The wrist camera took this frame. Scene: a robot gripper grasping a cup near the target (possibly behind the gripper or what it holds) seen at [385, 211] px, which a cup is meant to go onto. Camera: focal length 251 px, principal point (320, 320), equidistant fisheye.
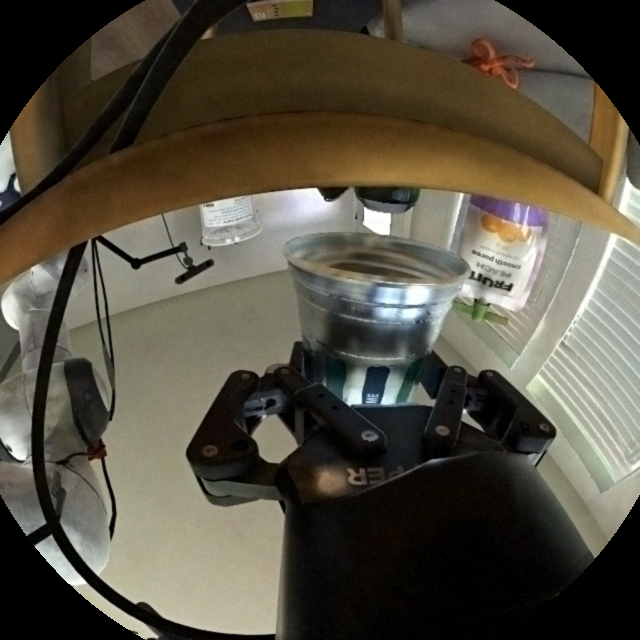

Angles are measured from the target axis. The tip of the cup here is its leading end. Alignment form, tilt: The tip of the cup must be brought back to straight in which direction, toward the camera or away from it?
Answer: The tip must be brought back 11° toward the camera.
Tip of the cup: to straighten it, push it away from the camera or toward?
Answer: Toward
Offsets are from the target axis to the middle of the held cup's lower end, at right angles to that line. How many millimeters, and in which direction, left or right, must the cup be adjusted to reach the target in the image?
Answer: 1.9 mm, right
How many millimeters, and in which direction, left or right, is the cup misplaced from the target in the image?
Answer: 1.9 mm, left
